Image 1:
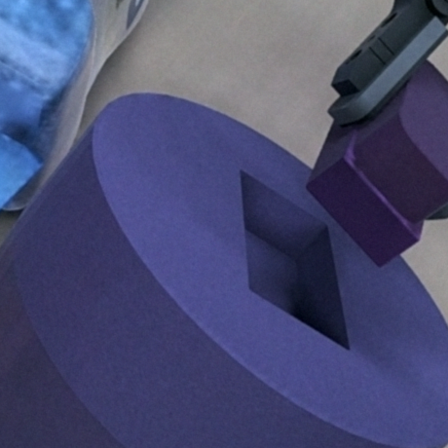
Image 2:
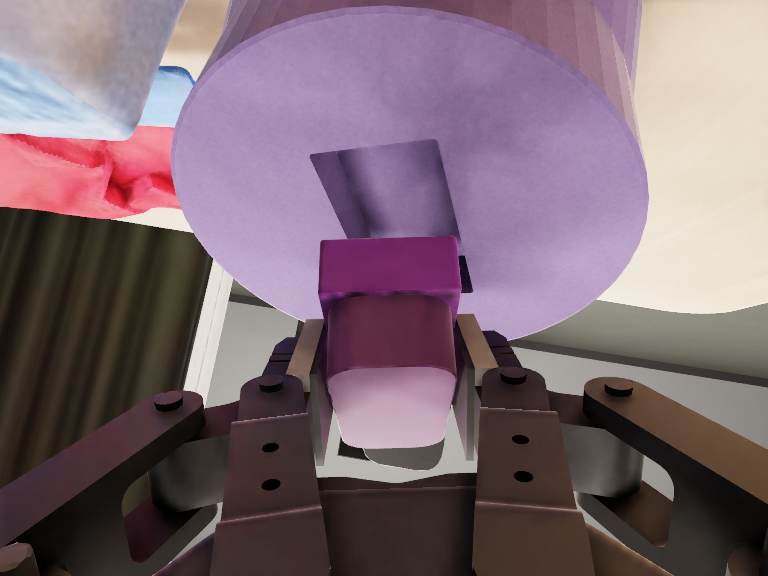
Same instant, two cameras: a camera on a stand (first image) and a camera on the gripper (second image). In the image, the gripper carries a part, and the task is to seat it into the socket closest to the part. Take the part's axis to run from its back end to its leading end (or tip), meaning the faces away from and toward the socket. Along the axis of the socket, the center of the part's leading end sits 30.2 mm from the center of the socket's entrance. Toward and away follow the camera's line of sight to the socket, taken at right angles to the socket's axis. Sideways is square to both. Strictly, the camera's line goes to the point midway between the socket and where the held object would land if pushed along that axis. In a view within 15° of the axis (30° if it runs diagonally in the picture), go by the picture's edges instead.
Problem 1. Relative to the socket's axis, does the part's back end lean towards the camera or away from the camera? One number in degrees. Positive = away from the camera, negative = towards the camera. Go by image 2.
5
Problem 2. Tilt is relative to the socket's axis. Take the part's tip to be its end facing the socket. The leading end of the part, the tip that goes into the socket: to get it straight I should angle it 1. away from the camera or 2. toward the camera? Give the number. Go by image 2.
1
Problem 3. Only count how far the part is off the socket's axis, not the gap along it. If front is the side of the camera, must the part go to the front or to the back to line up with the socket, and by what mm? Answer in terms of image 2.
To the back, 4 mm.
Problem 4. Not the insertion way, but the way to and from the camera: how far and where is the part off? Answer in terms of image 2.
4 mm too close to the camera
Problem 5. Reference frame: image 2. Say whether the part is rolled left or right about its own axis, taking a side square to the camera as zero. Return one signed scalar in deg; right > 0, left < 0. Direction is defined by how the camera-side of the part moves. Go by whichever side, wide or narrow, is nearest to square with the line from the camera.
0
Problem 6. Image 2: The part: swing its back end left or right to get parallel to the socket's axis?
Left
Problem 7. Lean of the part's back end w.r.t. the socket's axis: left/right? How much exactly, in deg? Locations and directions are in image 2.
Right, 10 degrees
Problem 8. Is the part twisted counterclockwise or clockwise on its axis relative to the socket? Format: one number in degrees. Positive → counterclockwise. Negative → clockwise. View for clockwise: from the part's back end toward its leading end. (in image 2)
-14
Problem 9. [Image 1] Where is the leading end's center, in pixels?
x=358, y=181
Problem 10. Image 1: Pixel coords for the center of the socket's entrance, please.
x=291, y=254
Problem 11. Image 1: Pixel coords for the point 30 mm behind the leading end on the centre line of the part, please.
x=436, y=122
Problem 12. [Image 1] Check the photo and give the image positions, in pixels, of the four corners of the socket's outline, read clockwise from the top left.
x=239, y=168, x=327, y=225, x=350, y=351, x=248, y=289
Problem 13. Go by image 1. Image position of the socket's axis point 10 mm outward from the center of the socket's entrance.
x=312, y=231
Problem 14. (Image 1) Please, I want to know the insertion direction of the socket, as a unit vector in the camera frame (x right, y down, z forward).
[-0.61, 0.71, 0.36]
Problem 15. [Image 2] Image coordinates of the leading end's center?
x=389, y=302
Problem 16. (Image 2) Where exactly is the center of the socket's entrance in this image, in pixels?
x=399, y=230
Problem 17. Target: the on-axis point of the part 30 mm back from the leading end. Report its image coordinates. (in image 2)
x=392, y=407
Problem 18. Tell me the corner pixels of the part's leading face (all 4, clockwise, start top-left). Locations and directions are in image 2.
x=319, y=238, x=456, y=234, x=439, y=349, x=340, y=352
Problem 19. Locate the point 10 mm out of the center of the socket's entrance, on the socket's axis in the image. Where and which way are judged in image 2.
x=395, y=255
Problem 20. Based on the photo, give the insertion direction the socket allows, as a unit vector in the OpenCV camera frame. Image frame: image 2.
[0.14, -0.80, 0.59]
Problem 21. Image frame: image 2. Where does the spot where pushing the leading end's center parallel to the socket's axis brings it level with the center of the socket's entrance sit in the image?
x=402, y=222
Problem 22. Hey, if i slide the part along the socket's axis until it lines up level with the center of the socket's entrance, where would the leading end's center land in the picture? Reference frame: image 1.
x=294, y=250
